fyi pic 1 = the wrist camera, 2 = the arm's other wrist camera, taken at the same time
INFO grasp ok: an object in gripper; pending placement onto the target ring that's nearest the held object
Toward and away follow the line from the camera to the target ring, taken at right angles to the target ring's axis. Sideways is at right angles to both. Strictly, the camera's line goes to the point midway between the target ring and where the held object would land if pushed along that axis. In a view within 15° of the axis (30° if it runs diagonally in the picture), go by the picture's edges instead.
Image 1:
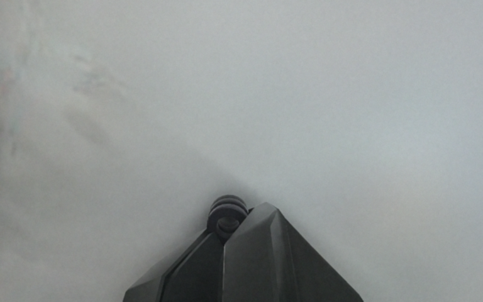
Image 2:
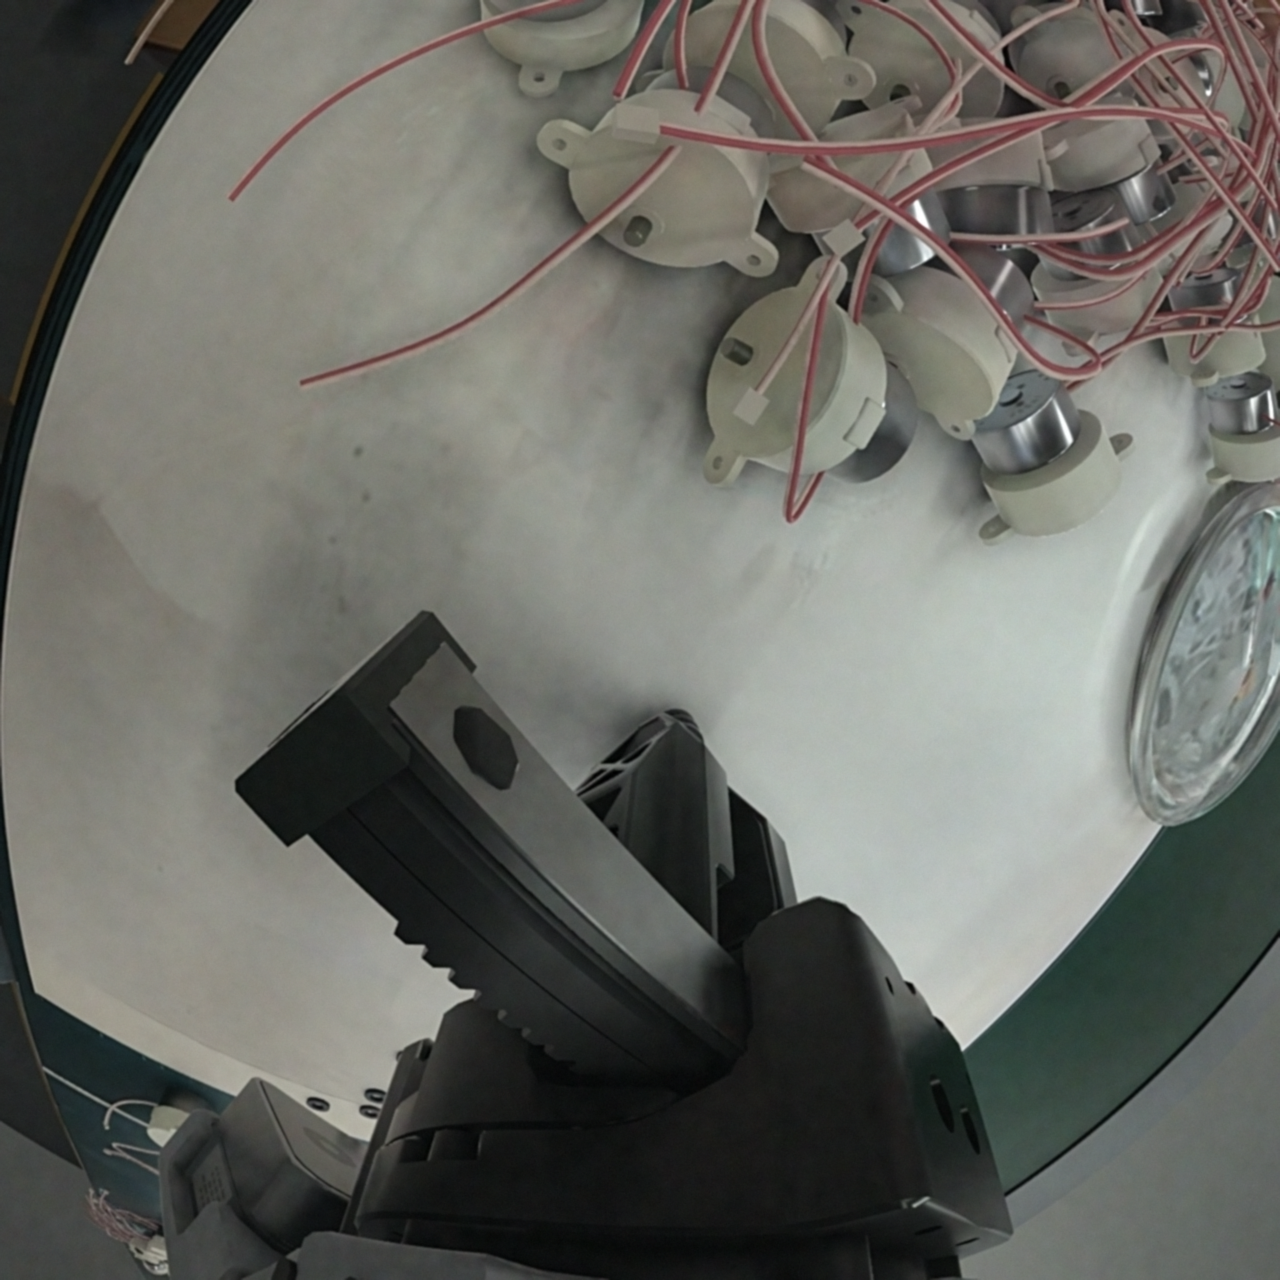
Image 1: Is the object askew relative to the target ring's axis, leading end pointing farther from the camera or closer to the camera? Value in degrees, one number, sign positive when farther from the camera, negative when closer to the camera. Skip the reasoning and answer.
-2.5
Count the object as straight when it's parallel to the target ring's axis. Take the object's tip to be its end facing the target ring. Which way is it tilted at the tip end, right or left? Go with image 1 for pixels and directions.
right
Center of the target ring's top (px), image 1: (228, 220)
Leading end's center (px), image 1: (228, 223)
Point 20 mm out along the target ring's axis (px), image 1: (225, 261)
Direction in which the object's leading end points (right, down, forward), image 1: [0.07, -0.24, 0.97]
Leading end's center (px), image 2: (680, 742)
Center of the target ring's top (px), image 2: (678, 738)
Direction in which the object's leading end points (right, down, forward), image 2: [-0.10, -0.28, 0.95]
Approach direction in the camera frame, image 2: [-0.15, -0.34, 0.93]
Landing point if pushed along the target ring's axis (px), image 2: (678, 738)
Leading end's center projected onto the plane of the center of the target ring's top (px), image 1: (229, 220)
